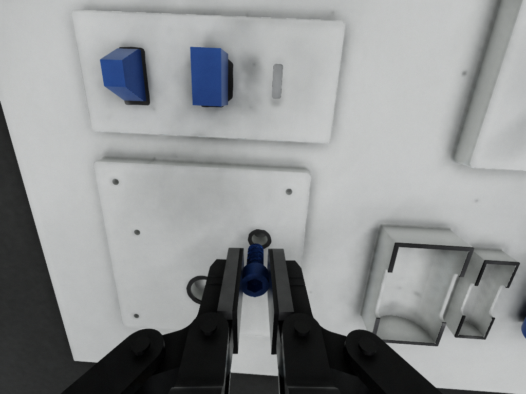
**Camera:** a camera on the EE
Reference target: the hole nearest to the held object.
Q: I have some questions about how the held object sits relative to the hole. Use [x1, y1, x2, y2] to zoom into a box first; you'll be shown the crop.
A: [200, 210, 300, 310]
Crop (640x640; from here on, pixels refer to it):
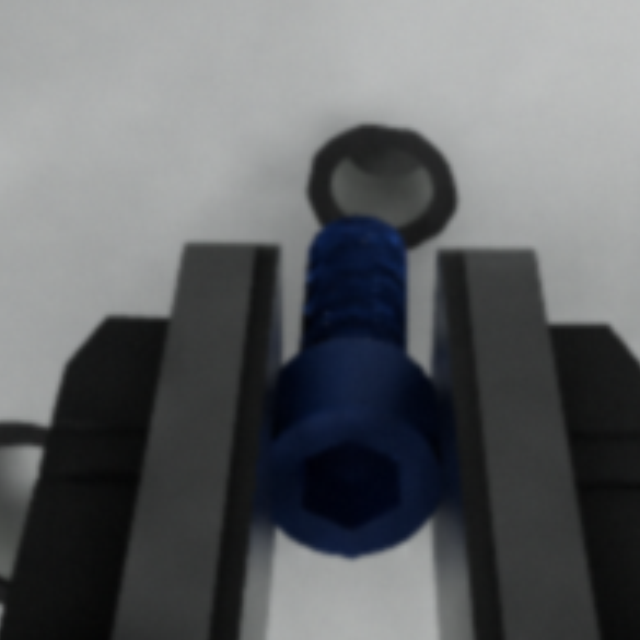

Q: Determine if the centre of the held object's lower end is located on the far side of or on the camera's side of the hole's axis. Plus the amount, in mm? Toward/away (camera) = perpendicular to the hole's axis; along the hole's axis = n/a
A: Far side, 1.7 mm

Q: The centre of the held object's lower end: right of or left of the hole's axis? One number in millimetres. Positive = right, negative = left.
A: -1.4

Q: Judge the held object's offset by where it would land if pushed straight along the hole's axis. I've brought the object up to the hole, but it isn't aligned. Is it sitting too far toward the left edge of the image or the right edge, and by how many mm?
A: The left edge, 1.4 mm

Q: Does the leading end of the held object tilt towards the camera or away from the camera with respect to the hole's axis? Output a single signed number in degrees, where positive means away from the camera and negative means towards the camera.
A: -1

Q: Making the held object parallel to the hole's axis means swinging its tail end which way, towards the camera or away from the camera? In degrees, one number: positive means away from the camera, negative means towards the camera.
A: -1
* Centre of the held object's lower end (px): (357, 253)
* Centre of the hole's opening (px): (381, 190)
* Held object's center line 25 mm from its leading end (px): (354, 453)
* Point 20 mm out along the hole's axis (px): (367, 323)
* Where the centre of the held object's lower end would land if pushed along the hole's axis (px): (363, 206)
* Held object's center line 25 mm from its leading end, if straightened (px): (332, 447)
